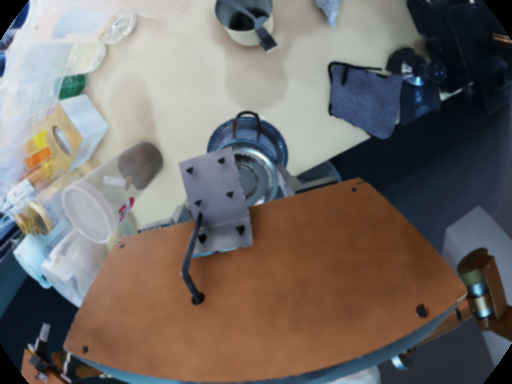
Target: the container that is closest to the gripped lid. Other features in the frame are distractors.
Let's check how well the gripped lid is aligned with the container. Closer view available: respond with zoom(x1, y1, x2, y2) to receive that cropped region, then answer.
zoom(160, 110, 290, 240)
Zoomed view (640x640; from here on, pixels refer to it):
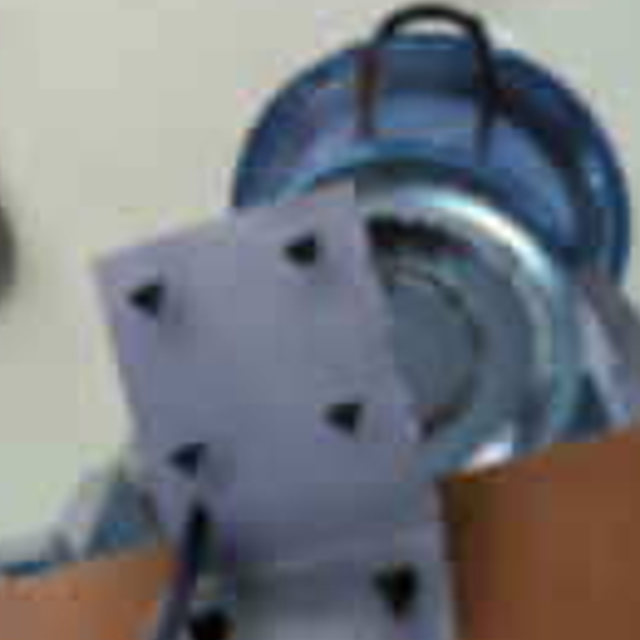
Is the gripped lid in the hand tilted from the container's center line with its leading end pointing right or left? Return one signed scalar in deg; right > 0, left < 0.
-6.7
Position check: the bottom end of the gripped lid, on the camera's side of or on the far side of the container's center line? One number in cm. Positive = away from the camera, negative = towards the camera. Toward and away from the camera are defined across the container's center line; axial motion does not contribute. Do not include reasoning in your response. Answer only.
0.4
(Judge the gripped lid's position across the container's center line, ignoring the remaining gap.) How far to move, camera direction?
4 mm toward the camera.
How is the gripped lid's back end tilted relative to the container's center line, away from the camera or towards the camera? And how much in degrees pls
3.6° towards
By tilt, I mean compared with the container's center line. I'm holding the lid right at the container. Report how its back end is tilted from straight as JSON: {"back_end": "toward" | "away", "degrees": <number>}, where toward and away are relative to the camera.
{"back_end": "toward", "degrees": 3.6}
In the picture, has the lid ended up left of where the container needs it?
Yes
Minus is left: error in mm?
-2 mm
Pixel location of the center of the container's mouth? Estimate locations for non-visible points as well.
[403, 317]
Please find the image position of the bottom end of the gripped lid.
[382, 352]
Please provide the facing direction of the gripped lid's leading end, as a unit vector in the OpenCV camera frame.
[-0.07, -0.49, 0.87]
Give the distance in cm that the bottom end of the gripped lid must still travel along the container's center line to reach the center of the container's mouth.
0.8 cm
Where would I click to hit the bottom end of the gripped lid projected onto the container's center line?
[398, 335]
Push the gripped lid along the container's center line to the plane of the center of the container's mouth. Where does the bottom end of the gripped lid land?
[388, 333]
